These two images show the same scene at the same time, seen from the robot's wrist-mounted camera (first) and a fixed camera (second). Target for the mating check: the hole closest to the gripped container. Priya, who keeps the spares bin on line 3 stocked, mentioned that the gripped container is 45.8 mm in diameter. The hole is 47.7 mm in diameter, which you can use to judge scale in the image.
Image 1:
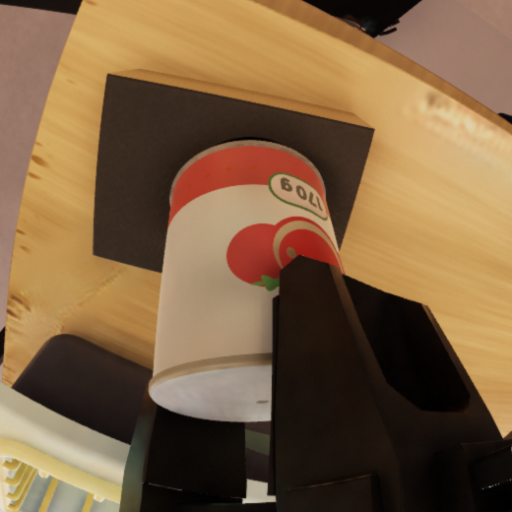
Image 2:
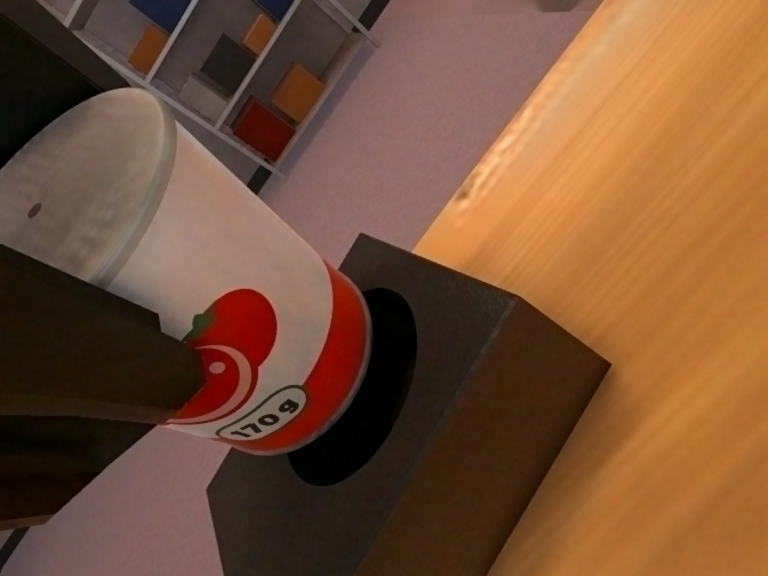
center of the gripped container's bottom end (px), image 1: (248, 201)
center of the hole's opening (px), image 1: (250, 206)
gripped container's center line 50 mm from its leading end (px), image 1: (258, 364)
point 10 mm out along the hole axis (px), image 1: (249, 219)
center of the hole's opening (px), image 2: (343, 378)
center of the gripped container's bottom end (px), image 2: (285, 353)
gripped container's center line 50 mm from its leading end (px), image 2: (92, 243)
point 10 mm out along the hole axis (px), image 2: (309, 363)
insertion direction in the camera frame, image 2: [0.73, 0.44, 0.52]
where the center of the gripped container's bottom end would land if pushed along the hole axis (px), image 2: (329, 372)
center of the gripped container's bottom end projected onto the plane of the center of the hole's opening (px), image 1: (249, 186)
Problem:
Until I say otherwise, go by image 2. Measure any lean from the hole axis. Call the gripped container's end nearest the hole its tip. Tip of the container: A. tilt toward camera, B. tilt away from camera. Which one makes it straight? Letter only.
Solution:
A
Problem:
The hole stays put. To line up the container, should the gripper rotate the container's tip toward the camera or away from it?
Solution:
Rotate the tip 24° toward the camera.
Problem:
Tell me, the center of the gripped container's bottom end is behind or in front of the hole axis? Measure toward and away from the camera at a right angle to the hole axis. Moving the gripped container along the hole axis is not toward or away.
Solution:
behind
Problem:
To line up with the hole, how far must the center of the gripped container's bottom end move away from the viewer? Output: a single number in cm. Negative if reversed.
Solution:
-0.7
